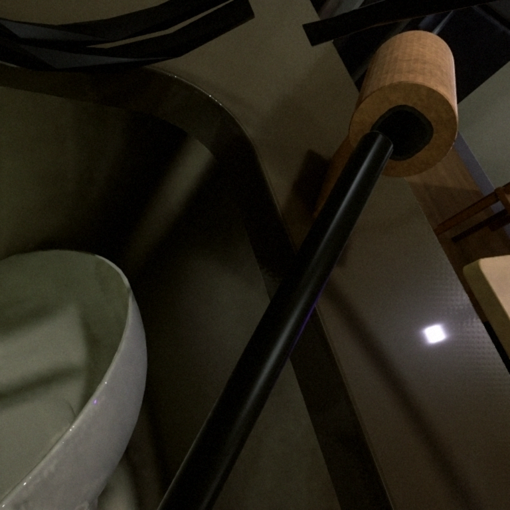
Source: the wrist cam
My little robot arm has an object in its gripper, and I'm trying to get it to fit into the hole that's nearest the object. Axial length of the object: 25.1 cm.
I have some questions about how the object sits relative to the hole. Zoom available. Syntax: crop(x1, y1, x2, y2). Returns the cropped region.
crop(220, 0, 480, 260)
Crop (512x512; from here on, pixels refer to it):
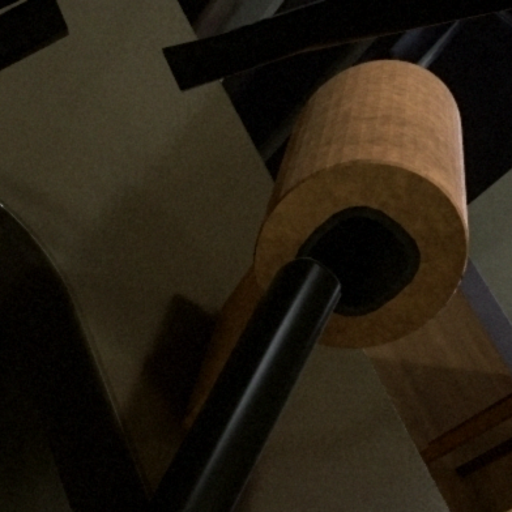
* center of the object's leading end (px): (310, 278)
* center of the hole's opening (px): (355, 264)
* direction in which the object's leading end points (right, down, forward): [0.48, -0.81, 0.34]
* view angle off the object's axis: 48°
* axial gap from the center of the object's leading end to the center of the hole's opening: 18 mm
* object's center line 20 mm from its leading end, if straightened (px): (290, 372)
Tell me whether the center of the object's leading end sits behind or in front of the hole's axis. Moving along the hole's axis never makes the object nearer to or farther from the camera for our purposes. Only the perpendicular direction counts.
in front
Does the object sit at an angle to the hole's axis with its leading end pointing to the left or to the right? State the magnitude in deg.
right, 13°
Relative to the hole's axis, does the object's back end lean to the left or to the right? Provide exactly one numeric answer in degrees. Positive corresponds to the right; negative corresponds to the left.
-13
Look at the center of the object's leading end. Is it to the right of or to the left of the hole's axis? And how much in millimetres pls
left, 5 mm
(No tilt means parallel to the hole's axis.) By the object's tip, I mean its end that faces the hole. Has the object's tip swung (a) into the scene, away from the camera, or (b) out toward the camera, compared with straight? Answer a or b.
b
